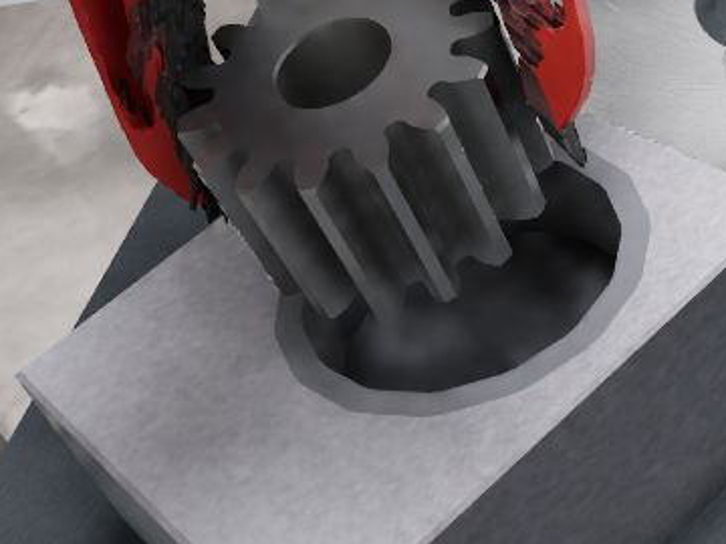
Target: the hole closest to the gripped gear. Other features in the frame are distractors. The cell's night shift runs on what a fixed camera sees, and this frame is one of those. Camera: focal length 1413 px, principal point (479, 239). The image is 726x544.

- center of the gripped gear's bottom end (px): (403, 195)
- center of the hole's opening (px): (457, 264)
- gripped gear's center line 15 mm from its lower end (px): (363, 120)
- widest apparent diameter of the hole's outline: 334 px
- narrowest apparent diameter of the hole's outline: 215 px
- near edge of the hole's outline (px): (506, 372)
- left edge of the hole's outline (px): (303, 332)
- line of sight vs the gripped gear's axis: 46.4 degrees
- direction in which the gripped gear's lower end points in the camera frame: [0.31, 0.62, 0.73]
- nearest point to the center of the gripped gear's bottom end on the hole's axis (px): (443, 230)
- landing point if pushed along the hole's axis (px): (418, 228)
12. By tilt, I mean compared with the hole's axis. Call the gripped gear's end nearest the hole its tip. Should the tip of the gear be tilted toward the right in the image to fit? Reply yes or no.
no
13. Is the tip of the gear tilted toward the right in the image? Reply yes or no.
yes
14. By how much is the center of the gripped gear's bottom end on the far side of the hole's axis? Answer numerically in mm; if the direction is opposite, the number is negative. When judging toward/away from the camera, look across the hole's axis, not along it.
+10
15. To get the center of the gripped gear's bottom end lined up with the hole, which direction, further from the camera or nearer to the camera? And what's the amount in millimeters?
10 mm nearer
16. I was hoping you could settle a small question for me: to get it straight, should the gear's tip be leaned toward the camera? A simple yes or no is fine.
Yes
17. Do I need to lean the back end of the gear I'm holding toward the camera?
No.
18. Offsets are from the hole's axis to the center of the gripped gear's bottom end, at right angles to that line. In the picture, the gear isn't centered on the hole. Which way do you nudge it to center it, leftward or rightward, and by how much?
Rightward, 3 mm
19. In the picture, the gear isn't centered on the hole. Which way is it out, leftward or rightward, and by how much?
Leftward, 3 mm
